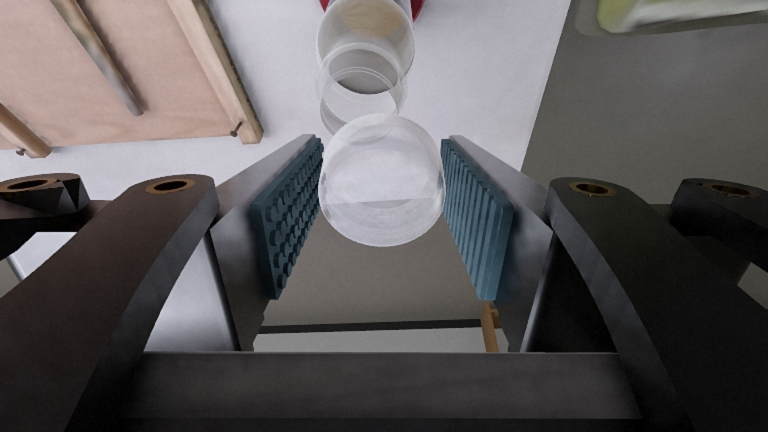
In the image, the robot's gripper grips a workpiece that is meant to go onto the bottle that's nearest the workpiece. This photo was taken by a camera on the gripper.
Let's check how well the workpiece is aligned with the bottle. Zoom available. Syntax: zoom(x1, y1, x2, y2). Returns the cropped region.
zoom(270, 30, 480, 240)
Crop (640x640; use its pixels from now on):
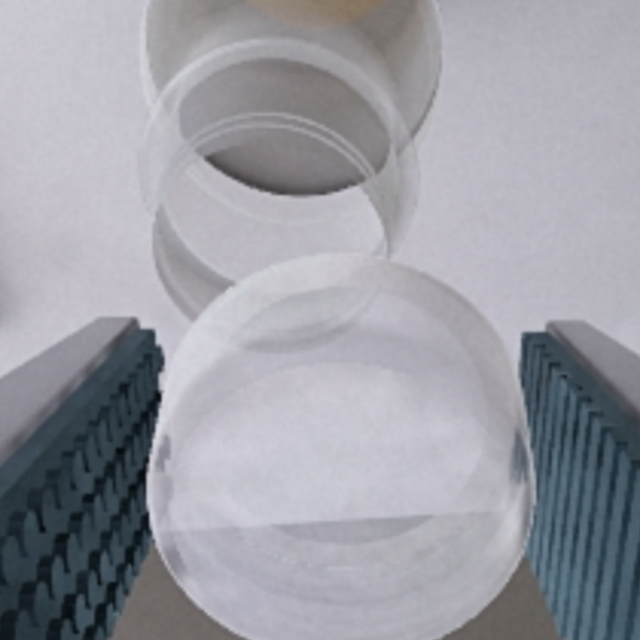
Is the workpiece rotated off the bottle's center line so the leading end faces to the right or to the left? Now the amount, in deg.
1° right
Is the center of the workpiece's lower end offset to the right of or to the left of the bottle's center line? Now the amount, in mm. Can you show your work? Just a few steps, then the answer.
Leading end at x=343, y=427, bottle at x=272, y=246
Gap along the axis ≈ 33.4 mm
Pushed straight on, it lands at x=347, y=269
Its miss has a component of 76.9 px to the right
Scale that way ≈ 7.14 px/mm
Offset = 76.9 / 7.14 = 10.8 mm
Final answer: 10.8 mm right
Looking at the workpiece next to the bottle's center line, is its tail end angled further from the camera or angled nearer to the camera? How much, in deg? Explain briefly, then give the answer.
If it were straight, the workpiece would be seen about 42° from end-on
It's seen about 28° from end-on
Its tail end leans 42 - 28 = 14° nearer to the camera, so its leading end points further from the camera
Final answer: 14° nearer
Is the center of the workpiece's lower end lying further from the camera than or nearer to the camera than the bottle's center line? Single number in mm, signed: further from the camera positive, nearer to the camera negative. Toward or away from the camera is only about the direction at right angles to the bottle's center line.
2.5
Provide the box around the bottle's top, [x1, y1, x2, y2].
[150, 127, 390, 343]
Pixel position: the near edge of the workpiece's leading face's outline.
x=362, y=249
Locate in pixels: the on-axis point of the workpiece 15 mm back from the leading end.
x=341, y=494
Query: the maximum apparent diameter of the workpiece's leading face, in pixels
358
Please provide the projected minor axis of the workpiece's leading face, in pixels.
319
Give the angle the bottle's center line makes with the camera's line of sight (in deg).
32
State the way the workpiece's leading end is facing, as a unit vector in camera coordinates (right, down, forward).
[0.01, -0.59, 0.80]
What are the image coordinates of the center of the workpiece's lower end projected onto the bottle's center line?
x=253, y=404
